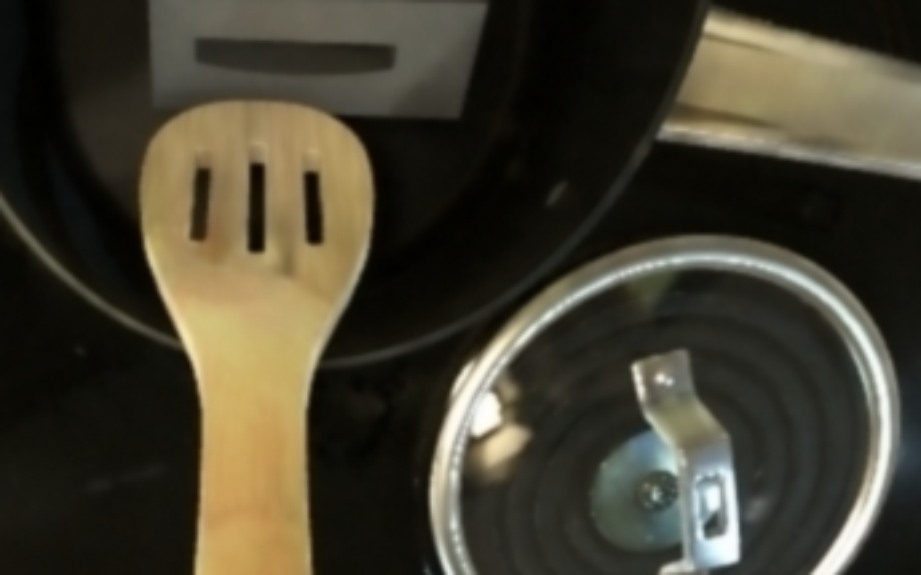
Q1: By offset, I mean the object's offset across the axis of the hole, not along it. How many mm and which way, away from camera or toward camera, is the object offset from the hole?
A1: 10 mm away from the camera.
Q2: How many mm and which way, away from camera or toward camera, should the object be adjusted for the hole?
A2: 10 mm toward the camera.
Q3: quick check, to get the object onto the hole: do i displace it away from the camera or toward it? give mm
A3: toward the camera, 10 mm
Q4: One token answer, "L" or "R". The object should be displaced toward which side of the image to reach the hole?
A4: R
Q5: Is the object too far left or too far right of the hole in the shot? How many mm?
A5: Left, 10 mm
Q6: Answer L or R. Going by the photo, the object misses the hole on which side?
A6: L
